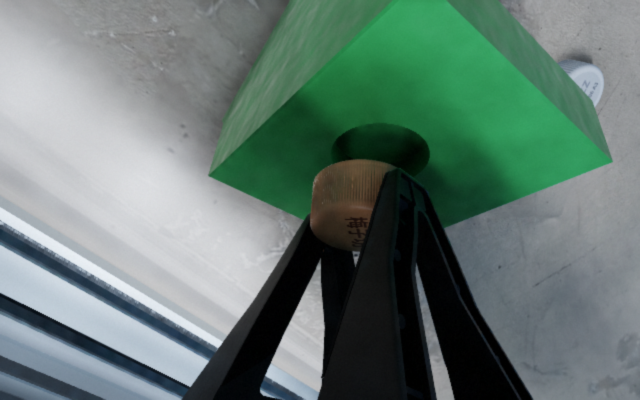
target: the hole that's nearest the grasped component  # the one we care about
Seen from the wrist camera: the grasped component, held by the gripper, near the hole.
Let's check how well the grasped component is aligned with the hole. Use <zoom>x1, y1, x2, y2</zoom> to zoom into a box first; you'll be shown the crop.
<zoom>260, 40, 500, 280</zoom>
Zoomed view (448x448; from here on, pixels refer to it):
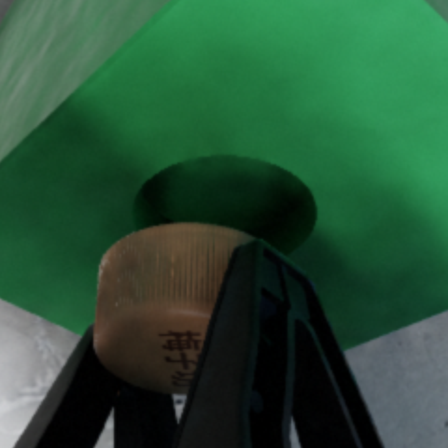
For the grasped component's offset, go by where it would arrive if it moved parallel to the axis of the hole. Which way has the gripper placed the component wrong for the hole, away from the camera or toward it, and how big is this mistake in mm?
Toward the camera, 4 mm.
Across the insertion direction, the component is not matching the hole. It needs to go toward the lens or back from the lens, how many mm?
Back from the lens, 4 mm.
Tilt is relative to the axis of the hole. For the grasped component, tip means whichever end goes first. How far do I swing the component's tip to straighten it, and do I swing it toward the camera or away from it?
2°, away from the camera
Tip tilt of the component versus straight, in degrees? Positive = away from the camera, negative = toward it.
-2°
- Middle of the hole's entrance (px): (223, 218)
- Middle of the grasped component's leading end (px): (190, 276)
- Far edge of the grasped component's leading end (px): (190, 321)
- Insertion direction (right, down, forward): [0.10, -0.84, 0.53]
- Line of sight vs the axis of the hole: 52°
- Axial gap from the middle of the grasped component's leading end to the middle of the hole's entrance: 15 mm
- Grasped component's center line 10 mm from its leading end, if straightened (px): (187, 329)
